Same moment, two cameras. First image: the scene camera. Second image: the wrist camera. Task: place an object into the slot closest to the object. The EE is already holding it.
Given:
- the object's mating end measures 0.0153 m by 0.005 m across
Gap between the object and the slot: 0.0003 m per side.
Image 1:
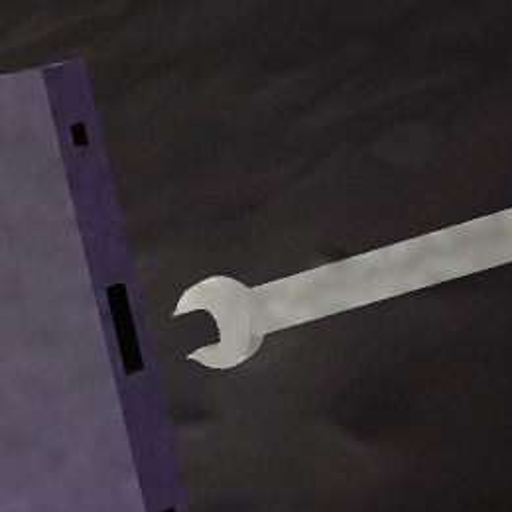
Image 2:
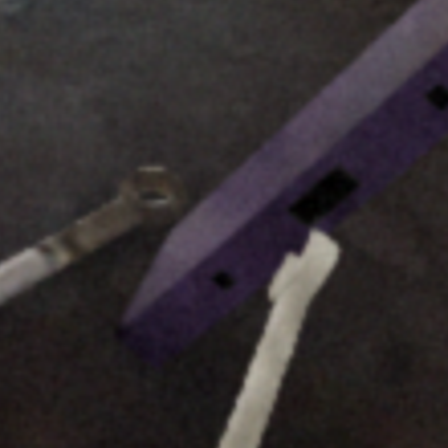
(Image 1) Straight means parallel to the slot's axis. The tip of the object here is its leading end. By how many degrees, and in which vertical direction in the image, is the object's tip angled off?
7° down
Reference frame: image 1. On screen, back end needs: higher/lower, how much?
Lower, 7°
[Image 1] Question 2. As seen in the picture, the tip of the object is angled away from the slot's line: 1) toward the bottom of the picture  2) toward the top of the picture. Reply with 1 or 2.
1
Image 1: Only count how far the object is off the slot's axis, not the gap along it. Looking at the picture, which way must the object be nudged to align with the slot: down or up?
Up
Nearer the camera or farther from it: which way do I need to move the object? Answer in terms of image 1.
Nearer the camera.
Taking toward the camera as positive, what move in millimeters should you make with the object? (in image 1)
3.3 mm
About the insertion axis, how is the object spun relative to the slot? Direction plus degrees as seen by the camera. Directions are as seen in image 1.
CCW 4°
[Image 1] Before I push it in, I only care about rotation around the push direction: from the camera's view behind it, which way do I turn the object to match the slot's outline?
Clockwise
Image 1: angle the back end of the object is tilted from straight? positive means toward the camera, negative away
+2°
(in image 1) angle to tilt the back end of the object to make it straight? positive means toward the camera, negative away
-2°
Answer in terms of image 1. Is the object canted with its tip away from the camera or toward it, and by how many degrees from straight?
Tip away from the camera, 2°
